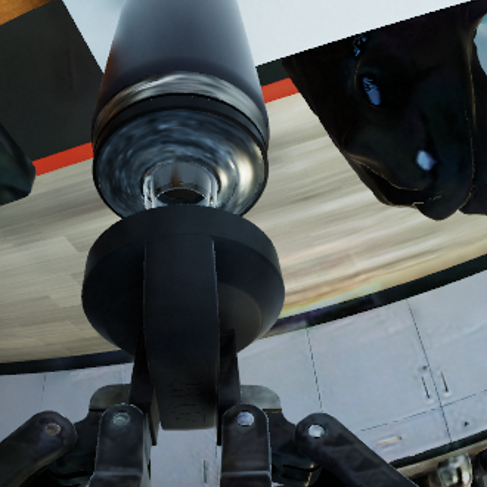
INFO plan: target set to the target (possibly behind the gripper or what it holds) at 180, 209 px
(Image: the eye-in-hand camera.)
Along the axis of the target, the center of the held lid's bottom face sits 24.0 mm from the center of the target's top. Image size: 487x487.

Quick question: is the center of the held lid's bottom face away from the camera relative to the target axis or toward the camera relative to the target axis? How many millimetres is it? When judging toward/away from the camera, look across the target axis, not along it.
away, 13 mm
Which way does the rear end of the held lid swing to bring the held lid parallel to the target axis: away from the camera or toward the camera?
away
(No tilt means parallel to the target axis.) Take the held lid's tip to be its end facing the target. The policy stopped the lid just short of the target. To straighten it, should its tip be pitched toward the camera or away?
Its tip should be pitched toward the camera.
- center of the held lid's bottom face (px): (182, 277)
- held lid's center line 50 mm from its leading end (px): (186, 391)
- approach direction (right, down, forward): [-0.02, -0.63, 0.78]
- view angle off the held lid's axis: 49°
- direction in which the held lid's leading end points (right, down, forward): [-0.03, -0.53, 0.85]
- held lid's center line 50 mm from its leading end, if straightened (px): (183, 398)
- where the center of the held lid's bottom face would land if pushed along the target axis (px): (182, 230)
